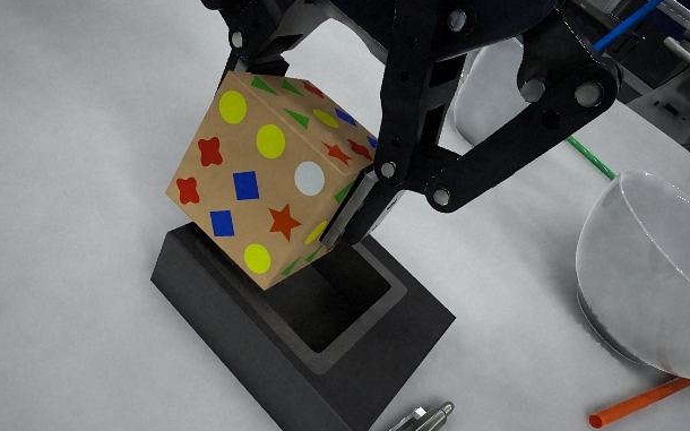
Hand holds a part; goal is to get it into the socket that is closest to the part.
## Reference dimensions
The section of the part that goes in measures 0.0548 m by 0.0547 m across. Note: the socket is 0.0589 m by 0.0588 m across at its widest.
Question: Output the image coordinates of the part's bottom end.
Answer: [254, 226]
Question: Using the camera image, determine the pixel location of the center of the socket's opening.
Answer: [310, 267]
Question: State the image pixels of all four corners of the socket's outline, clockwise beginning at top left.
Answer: [213, 245], [305, 200], [393, 286], [316, 356]
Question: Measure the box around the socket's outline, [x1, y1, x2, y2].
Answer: [213, 200, 393, 356]
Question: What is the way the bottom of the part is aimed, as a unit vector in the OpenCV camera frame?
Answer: [-0.56, 0.71, 0.43]
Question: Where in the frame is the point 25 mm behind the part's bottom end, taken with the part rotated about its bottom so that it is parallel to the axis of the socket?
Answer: [276, 183]
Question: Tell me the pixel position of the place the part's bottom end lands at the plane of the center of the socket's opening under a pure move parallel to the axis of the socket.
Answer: [249, 234]
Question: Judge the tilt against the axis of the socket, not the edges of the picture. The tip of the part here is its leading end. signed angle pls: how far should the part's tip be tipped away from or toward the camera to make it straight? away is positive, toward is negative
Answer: +12°
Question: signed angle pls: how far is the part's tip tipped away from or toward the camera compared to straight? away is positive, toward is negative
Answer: -12°
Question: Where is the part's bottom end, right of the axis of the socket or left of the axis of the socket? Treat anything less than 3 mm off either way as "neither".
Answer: Left
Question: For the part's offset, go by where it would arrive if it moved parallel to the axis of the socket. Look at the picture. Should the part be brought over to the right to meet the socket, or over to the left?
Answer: right
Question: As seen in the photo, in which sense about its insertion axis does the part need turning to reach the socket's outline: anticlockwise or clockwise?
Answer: clockwise
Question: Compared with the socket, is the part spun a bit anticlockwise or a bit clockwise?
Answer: anticlockwise
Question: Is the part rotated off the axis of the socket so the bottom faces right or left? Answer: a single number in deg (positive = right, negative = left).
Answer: -4
